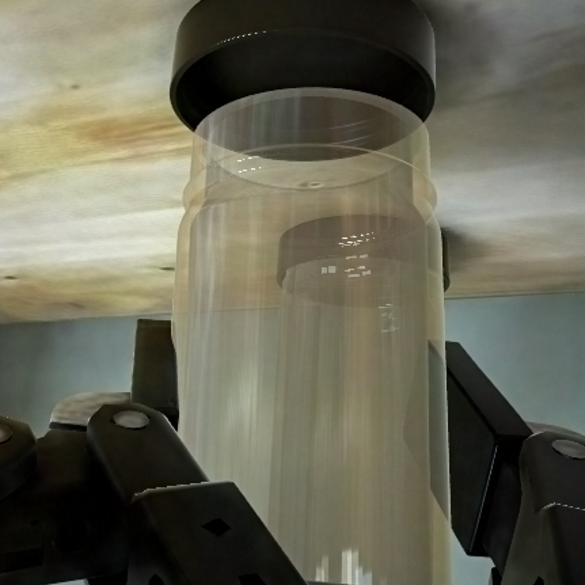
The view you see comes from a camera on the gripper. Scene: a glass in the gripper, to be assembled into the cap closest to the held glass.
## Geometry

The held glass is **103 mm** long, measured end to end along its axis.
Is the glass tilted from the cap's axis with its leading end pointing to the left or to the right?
Left
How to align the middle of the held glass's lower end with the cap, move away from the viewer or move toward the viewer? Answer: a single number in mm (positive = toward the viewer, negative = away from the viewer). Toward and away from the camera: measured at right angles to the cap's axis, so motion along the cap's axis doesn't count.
5.2
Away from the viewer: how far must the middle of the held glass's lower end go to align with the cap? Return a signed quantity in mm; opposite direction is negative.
-5.2
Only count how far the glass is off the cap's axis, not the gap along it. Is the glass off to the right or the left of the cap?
It's off to the right.
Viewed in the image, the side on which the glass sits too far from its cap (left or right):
Right
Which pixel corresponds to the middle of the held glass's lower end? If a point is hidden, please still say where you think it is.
[307, 146]
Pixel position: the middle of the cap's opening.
[298, 104]
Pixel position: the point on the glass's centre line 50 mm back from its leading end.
[302, 404]
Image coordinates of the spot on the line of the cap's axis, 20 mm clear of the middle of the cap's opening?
[293, 201]
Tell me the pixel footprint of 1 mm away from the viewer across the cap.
2.6
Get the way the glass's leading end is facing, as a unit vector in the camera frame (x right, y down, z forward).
[0.07, -0.95, 0.31]
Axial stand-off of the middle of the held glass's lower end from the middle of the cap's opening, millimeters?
6.1 mm
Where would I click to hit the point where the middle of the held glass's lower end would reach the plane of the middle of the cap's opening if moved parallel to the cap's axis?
[309, 118]
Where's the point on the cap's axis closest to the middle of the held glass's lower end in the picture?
[296, 133]
